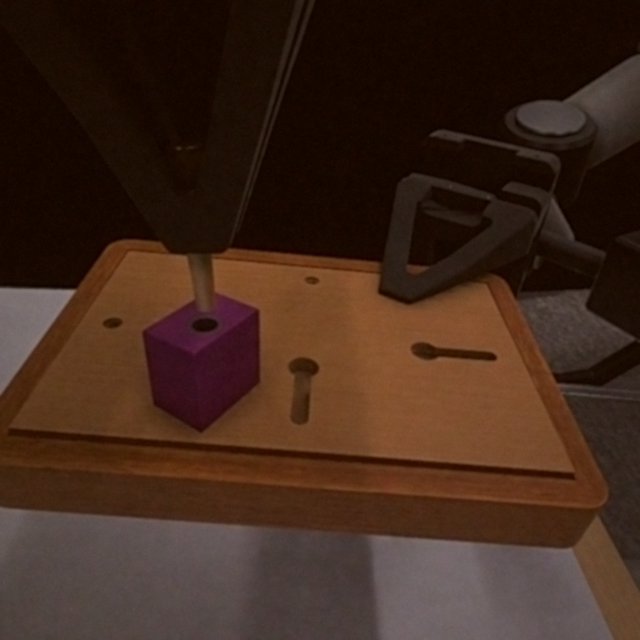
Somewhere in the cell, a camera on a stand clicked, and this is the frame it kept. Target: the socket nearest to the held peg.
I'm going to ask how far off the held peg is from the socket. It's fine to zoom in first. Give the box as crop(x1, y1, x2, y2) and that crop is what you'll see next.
crop(150, 240, 260, 350)
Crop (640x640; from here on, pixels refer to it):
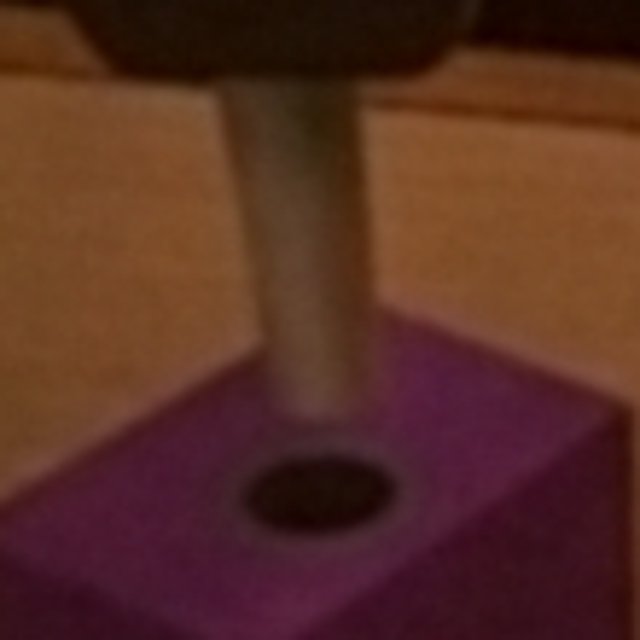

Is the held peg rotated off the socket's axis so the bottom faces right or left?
right

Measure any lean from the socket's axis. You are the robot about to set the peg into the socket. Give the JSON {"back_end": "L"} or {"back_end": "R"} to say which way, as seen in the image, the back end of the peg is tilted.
{"back_end": "L"}

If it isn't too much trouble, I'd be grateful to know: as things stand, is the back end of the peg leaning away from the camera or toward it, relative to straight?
Away

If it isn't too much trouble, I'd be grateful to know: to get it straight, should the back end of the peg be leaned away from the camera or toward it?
Toward

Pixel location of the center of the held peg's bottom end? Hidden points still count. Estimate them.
[329, 391]

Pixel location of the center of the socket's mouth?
[319, 494]

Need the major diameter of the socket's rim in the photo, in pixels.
159 px

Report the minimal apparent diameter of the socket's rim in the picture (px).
85 px

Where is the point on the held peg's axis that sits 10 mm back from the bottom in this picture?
[300, 184]

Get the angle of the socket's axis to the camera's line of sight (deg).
56.6°

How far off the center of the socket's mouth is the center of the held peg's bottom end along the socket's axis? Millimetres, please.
5.5 mm

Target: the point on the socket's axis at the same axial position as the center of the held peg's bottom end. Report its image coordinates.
[311, 392]

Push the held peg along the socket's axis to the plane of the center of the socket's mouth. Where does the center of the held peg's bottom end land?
[336, 494]

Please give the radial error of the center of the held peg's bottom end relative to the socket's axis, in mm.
0.8 mm
